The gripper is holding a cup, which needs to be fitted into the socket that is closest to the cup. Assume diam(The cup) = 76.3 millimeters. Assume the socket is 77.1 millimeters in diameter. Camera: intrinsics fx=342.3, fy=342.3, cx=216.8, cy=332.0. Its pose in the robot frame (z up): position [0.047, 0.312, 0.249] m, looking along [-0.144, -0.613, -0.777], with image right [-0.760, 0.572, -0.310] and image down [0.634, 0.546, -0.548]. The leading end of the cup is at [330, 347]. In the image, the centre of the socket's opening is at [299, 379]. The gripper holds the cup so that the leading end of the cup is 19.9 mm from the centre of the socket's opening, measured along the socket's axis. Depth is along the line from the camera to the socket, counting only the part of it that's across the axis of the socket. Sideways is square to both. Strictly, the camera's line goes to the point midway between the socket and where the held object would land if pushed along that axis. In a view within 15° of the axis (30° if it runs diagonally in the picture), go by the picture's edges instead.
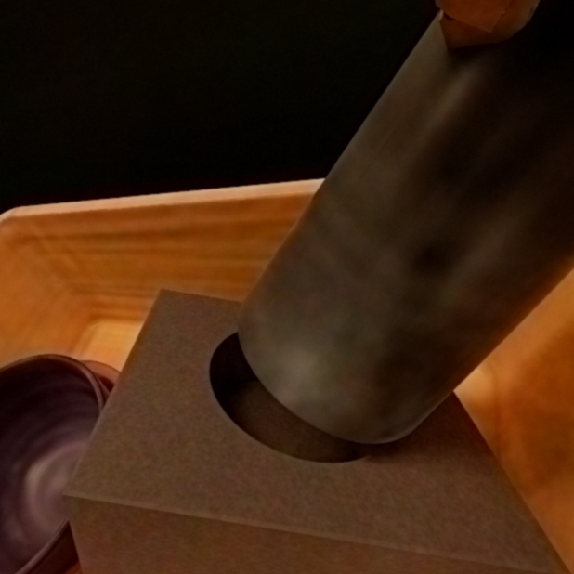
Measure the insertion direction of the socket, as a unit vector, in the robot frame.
[0.52, 0.00, -0.85]
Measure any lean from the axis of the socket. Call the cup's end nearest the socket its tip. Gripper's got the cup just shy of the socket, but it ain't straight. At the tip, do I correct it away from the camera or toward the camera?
Toward
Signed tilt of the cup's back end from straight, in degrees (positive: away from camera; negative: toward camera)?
-5°
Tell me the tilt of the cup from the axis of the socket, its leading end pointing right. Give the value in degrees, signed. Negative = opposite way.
-12
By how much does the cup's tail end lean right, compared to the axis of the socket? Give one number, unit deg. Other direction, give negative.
12
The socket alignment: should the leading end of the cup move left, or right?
left
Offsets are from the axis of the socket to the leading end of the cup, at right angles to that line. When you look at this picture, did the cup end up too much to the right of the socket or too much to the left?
right
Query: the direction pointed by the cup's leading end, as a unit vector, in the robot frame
[0.53, -0.23, -0.82]
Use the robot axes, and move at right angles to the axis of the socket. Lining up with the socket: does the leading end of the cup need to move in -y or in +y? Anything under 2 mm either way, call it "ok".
-y
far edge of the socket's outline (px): [319, 333]
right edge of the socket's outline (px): [396, 418]
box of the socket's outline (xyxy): [209, 324, 394, 462]
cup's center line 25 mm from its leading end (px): [370, 299]
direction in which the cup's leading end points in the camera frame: [-0.28, 0.66, 0.70]
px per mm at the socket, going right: 2.5
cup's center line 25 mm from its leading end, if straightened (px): [355, 289]
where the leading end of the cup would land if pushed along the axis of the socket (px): [315, 385]
